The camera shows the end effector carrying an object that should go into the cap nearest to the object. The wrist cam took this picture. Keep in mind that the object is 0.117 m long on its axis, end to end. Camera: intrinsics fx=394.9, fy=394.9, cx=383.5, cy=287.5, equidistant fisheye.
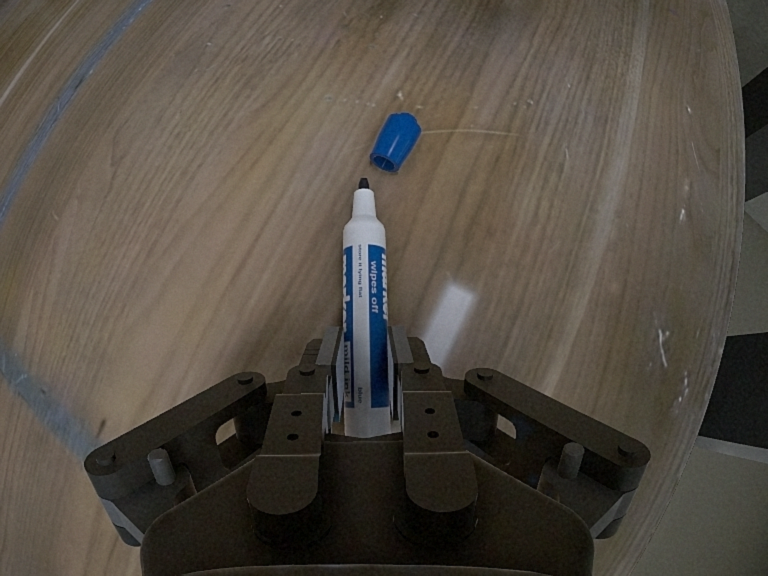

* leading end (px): (362, 176)
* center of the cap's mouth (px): (383, 163)
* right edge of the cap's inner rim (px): (394, 168)
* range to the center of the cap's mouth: 18.6 cm
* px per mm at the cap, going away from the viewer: 0.9
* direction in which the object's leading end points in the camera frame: [-0.02, -0.97, 0.22]
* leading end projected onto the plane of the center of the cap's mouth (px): (372, 158)
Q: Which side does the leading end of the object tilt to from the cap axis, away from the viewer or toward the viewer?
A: away
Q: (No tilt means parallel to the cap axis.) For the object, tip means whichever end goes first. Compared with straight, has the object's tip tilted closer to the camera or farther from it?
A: Farther from the camera.
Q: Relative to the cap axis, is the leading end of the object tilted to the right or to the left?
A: left
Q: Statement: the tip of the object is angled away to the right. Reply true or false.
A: false
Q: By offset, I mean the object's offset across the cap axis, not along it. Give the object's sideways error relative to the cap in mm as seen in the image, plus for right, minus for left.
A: -5.7 mm
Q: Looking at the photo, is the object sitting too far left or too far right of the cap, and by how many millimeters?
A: Too far left, 5.7 mm
